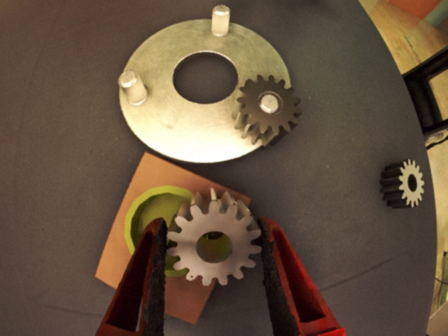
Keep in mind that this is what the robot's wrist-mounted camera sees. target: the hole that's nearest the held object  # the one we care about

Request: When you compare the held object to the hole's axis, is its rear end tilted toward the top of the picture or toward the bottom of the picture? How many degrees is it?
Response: Down, 16 degrees

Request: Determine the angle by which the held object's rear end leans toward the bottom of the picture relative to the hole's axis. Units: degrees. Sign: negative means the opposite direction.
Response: 16

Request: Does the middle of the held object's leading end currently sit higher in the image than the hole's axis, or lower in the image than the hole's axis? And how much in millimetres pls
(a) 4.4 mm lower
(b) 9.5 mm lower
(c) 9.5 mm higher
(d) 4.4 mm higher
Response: d
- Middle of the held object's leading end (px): (212, 226)
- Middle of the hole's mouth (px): (167, 232)
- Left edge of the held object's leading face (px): (172, 226)

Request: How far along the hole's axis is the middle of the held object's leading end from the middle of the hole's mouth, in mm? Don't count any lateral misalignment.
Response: Can't tell exactly from nearly end-on: about 3 to 17 mm. A side view would help.
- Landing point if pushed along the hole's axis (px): (211, 225)
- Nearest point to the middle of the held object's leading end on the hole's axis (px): (165, 233)
